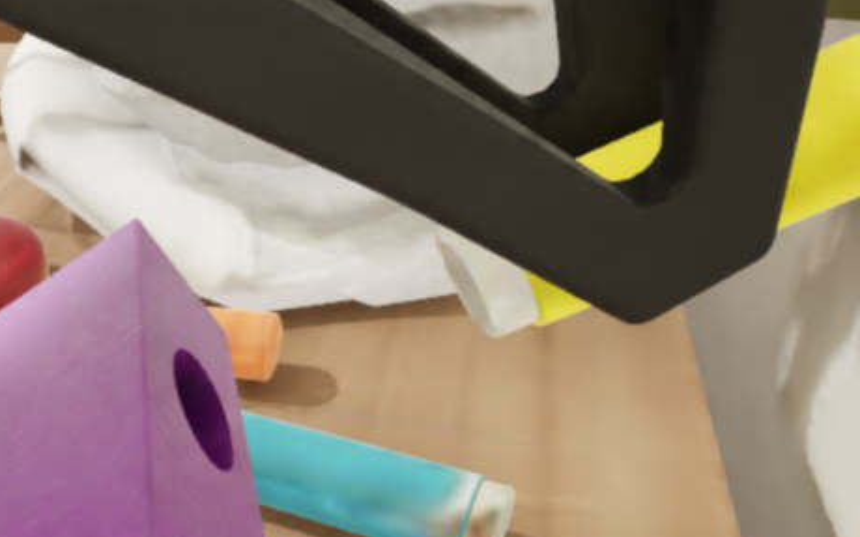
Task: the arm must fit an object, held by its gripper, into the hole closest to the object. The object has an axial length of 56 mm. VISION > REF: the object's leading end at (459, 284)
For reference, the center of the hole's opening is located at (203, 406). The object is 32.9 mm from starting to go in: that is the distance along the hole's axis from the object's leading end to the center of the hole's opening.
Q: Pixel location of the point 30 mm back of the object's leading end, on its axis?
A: (736, 164)

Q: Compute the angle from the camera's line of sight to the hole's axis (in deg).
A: 75°

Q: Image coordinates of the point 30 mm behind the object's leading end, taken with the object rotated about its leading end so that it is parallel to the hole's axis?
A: (730, 129)

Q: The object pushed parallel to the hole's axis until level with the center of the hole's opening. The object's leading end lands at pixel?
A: (216, 423)

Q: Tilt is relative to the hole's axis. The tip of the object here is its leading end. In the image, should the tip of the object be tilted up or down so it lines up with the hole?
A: down

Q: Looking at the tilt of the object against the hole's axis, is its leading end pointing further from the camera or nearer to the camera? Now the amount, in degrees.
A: nearer, 5°

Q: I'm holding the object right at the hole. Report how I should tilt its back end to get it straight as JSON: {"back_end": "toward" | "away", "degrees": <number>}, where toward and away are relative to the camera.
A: {"back_end": "toward", "degrees": 5}
